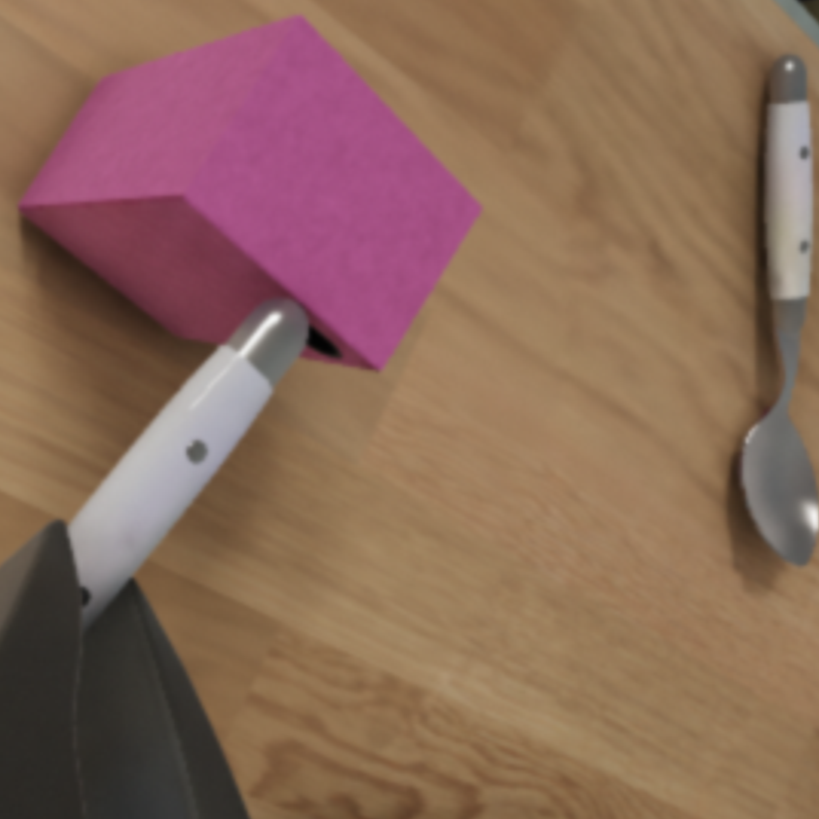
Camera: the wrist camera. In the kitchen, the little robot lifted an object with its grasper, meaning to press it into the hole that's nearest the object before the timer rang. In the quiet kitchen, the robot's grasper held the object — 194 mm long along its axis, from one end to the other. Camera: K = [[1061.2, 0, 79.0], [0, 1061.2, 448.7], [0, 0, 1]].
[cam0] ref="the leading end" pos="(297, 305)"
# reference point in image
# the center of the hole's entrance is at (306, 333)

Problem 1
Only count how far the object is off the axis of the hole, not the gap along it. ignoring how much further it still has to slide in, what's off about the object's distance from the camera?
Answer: it's too close
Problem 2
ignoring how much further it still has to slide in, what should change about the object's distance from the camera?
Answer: make it farther
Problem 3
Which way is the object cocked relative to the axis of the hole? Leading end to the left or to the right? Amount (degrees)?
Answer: 7° right
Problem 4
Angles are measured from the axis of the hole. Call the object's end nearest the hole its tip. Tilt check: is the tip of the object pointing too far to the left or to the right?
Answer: right
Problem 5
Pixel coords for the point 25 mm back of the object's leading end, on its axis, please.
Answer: (213, 409)
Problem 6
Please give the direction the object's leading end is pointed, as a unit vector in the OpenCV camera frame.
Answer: [0.63, -0.77, 0.10]
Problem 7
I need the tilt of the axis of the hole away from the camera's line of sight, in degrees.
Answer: 74
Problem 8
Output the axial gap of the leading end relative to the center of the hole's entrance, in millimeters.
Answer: 1.4
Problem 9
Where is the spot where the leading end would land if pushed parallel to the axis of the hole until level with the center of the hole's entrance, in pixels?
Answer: (301, 299)
